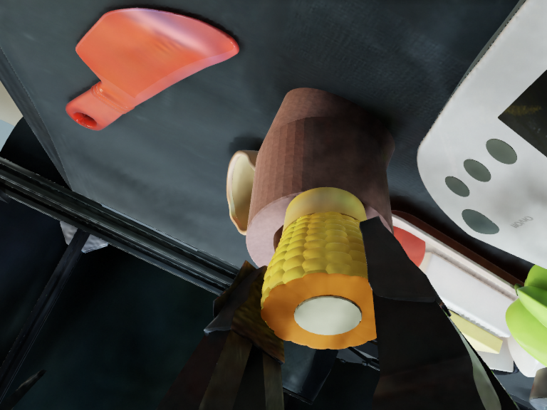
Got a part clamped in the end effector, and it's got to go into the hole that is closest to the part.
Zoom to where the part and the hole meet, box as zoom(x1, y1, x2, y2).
zoom(180, 80, 460, 360)
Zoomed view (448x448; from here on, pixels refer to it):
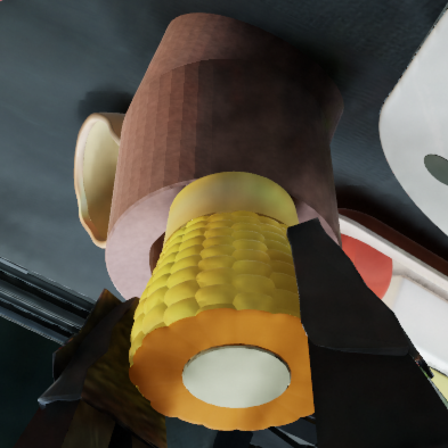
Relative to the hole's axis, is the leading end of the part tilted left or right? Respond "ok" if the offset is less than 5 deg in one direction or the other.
ok
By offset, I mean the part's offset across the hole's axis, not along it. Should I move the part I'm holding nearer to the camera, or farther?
I should move it farther.
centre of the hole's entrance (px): (222, 265)
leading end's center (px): (232, 215)
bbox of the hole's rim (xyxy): [149, 212, 298, 311]
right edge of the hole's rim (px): (299, 266)
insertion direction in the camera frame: [0.06, -0.70, 0.71]
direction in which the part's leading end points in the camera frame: [0.05, -0.70, 0.71]
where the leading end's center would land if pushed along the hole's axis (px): (232, 211)
